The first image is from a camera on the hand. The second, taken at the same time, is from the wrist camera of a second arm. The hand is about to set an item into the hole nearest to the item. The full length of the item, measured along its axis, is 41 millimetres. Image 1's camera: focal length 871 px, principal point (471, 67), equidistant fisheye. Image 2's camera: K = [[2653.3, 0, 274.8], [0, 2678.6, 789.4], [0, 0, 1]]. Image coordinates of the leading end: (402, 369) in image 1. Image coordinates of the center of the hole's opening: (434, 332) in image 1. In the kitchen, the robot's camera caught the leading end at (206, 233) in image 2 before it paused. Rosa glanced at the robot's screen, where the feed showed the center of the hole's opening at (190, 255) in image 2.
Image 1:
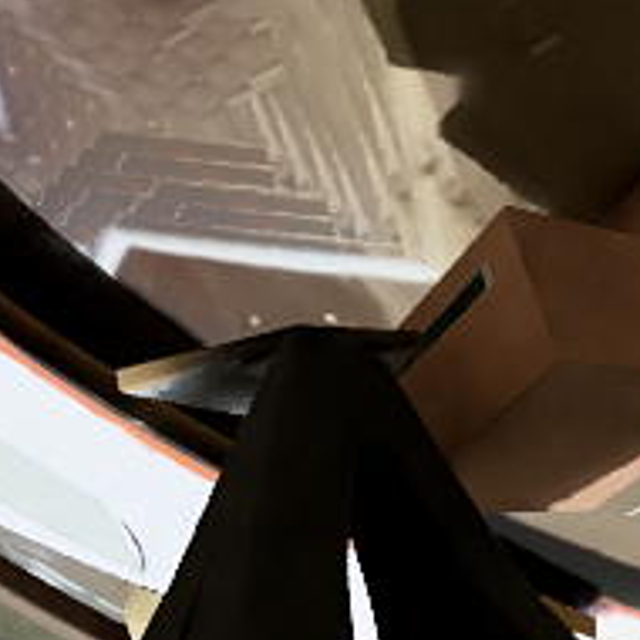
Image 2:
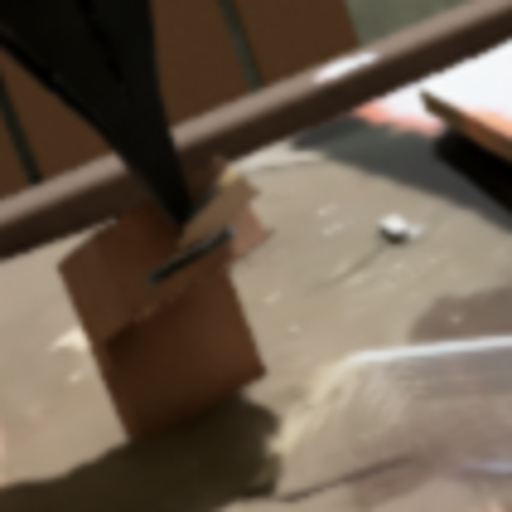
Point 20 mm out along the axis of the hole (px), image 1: (304, 310)
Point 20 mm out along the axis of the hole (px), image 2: (210, 240)
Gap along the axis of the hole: 2.2 mm
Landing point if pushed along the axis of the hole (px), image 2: (204, 235)
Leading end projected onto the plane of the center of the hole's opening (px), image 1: (415, 370)
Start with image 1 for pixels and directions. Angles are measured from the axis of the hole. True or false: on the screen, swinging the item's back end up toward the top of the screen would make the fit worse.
False
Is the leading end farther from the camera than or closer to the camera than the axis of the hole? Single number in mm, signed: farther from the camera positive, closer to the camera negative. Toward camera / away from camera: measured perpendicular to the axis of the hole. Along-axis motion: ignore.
3.5
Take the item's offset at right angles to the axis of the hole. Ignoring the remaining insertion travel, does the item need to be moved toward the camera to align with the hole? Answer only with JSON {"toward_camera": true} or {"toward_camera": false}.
{"toward_camera": true}
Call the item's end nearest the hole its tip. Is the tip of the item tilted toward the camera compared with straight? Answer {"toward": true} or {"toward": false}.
{"toward": false}
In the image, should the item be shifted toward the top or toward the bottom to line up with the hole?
Toward the top
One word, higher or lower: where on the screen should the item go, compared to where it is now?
higher
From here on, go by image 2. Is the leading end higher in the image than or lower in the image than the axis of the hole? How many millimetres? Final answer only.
Higher, 5.6 mm
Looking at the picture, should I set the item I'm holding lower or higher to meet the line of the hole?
lower
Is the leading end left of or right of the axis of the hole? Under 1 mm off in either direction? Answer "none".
Right
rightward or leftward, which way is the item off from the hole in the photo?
rightward
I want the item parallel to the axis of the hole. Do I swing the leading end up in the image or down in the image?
Up
